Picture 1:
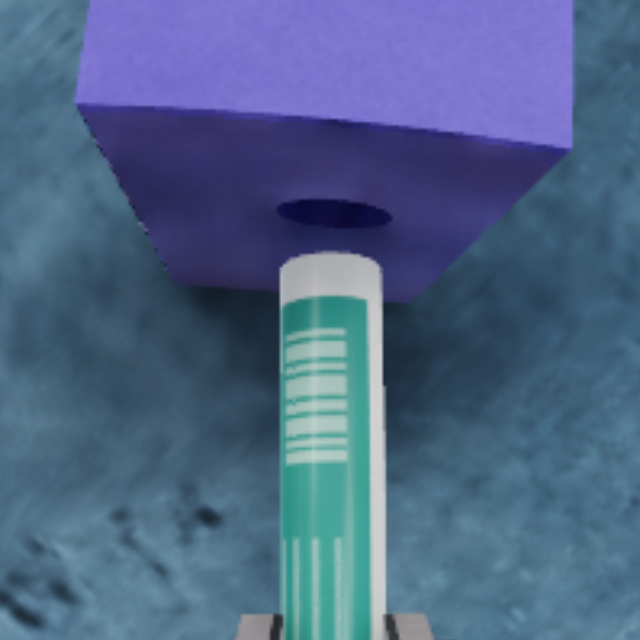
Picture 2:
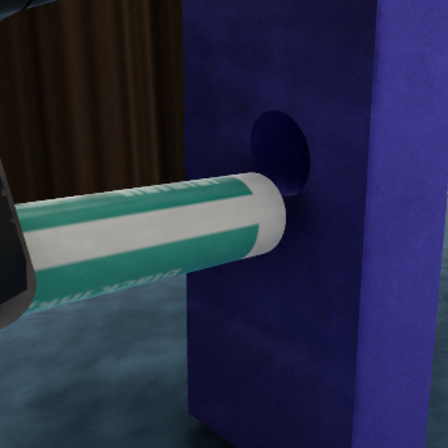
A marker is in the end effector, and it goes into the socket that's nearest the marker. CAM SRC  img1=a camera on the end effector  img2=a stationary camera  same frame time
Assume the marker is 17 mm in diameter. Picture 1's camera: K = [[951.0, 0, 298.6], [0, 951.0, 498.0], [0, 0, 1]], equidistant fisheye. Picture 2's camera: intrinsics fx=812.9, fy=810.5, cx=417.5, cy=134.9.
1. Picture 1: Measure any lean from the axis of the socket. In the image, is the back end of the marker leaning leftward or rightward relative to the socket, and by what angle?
Rightward, 4.8°
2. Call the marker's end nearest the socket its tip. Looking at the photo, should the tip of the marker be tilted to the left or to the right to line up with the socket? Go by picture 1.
To the right.
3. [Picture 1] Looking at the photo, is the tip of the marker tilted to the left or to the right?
To the left.
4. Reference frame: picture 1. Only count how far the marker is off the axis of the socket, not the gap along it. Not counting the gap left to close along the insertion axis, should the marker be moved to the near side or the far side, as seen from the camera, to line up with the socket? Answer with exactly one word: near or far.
near
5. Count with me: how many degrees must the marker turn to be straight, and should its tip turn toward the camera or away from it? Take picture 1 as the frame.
8.6 degrees, toward the camera.
